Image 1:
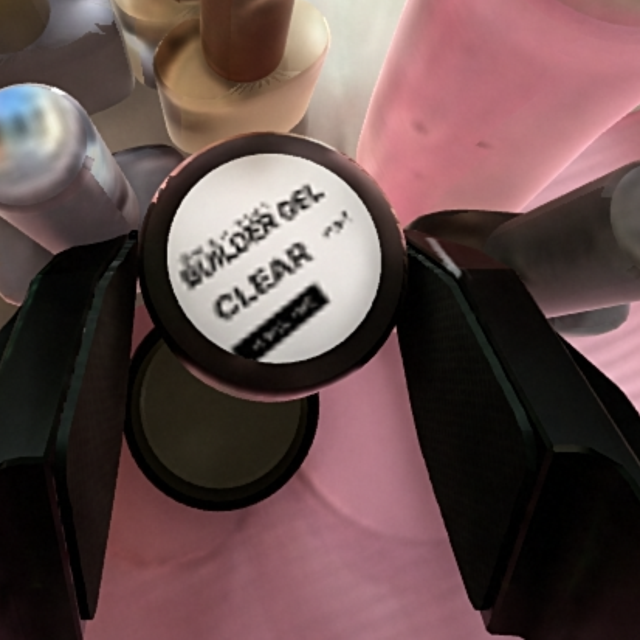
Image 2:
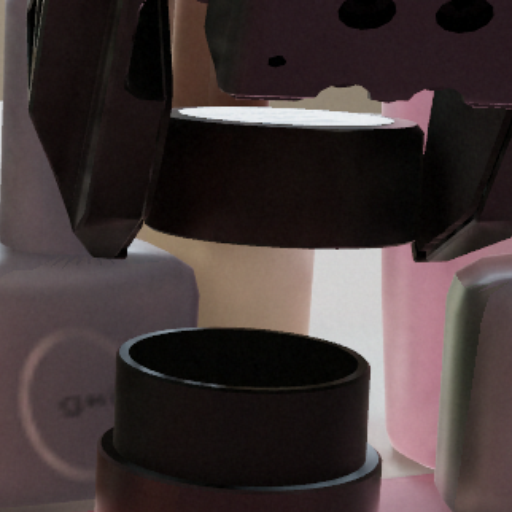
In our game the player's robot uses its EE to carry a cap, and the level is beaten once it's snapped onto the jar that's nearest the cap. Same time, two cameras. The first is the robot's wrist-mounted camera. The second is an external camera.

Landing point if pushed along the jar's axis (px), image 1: [261, 286]
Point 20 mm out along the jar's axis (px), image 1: [220, 414]
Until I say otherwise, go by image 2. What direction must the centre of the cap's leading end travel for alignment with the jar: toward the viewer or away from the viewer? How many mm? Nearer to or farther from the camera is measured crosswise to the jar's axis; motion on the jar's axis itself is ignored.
21 mm toward
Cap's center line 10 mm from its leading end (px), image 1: [272, 263]
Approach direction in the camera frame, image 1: [-0.04, 0.25, 0.97]
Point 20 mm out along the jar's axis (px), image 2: [252, 204]
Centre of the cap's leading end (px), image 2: [281, 231]
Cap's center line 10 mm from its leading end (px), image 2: [285, 157]
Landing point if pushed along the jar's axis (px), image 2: [275, 320]
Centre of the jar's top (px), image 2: [243, 356]
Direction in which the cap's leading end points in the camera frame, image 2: [-0.04, 0.99, 0.15]
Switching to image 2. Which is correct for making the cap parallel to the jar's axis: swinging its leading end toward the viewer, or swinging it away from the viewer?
Away
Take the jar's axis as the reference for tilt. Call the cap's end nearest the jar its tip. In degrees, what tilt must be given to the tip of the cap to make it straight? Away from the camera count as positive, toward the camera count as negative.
+5.2°
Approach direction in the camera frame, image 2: [-0.04, 0.97, 0.24]
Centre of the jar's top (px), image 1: [219, 405]
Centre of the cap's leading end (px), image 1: [267, 278]
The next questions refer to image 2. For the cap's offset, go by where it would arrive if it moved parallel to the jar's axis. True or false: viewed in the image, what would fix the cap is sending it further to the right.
False
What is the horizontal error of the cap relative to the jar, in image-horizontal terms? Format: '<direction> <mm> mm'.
right 4 mm
